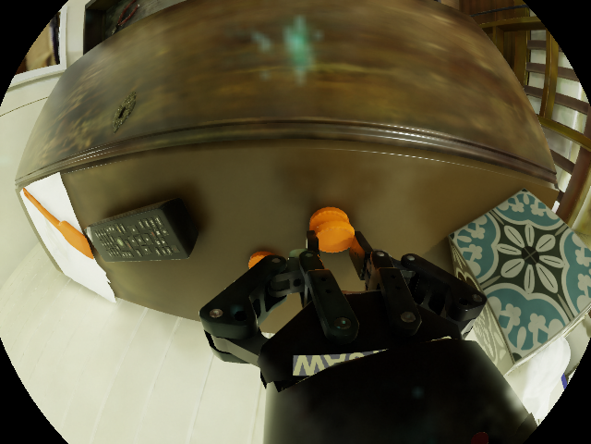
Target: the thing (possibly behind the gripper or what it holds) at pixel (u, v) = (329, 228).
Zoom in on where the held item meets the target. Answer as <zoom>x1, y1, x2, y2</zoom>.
<zoom>270, 190, 370, 290</zoom>
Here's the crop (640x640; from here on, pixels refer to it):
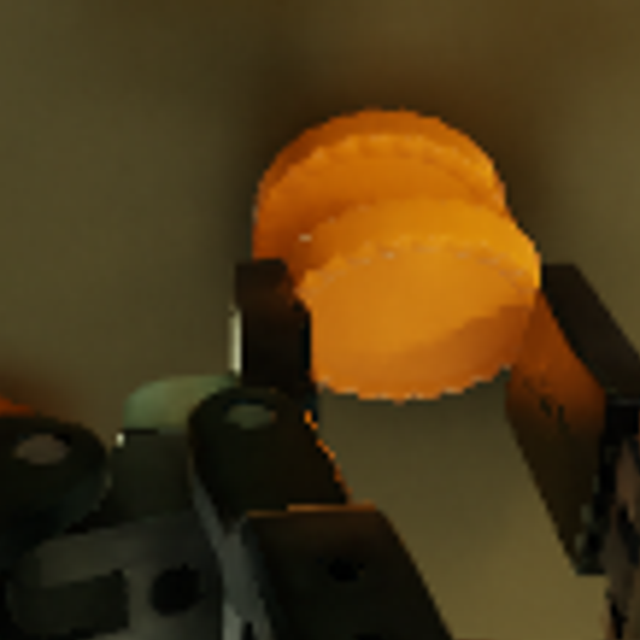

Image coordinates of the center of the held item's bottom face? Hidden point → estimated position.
(407, 282)

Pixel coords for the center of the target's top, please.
(381, 247)

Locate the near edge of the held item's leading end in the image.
(402, 195)

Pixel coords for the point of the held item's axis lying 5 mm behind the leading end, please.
(411, 315)

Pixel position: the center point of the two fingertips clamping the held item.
(402, 336)

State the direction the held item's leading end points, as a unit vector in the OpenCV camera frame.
[0.02, -0.75, 0.66]

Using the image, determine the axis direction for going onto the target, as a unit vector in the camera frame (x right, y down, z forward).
[0.09, -0.56, 0.82]

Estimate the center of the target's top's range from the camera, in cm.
17.2 cm

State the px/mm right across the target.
8.1

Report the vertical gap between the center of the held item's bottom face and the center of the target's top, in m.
0.0052 m

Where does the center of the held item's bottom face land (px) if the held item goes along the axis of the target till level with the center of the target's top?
(405, 257)

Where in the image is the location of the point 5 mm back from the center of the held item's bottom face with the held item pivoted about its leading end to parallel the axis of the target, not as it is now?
(409, 308)

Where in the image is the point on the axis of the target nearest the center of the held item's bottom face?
(383, 273)

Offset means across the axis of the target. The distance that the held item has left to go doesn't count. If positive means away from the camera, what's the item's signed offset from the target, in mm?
+1.7 mm

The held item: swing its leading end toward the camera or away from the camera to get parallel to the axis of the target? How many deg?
away, 15°

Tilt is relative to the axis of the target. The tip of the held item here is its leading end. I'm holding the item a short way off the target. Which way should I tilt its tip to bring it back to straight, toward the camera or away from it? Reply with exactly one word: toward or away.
away

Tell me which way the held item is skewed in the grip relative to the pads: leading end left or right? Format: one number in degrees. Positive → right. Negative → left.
0
